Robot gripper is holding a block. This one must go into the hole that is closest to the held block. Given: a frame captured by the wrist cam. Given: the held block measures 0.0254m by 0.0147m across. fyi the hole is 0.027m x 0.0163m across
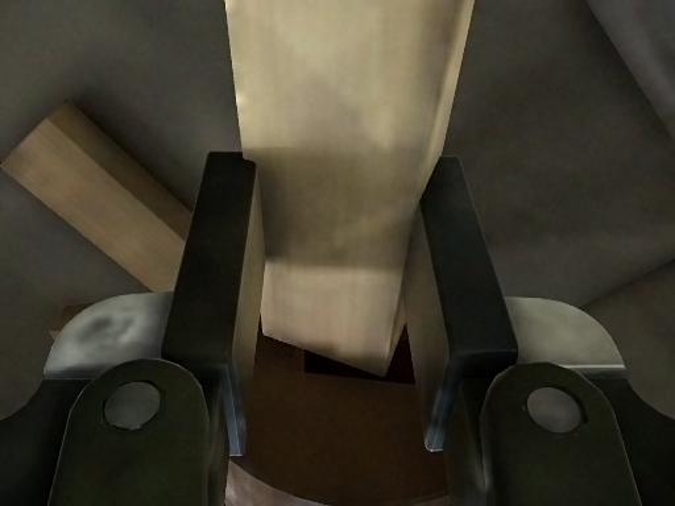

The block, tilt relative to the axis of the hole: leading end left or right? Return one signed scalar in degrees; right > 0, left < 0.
-2
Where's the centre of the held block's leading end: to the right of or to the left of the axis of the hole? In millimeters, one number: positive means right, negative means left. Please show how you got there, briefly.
Leading end at (335, 326), hole at (361, 348)
Gap along the axis ≈ 5.8 mm
Pushed straight in, it lands at (335, 347)
Its miss has a component of 26.4 px left
Scale that way ≈ 4.88 px/mm
Offset = 26.4 / 4.88 = 5.4 mm
So: -5.4
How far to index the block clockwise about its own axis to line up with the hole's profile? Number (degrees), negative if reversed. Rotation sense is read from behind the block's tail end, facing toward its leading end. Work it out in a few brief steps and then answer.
Across its leading end, its midline runs from (277, 306) to (396, 347)
Matched to the hole, that would run from (272, 318) to (398, 335)
So it's rolled about 13° clockwise
So: -13
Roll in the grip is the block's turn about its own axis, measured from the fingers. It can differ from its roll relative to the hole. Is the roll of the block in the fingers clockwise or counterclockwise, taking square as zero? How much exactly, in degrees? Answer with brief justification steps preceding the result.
Across its leading end, its midline runs from (277, 306) to (396, 347)
Square in the fingers, that would run from (271, 326) to (398, 327)
So it's rolled about 22° clockwise
So: 22° clockwise
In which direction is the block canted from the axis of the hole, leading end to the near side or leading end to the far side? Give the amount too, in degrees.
14° to the far side
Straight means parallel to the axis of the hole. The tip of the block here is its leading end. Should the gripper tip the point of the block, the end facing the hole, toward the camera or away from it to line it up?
Toward the camera
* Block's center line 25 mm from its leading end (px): (339, 245)
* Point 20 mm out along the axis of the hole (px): (365, 271)
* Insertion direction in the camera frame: [-0.02, 0.81, 0.59]
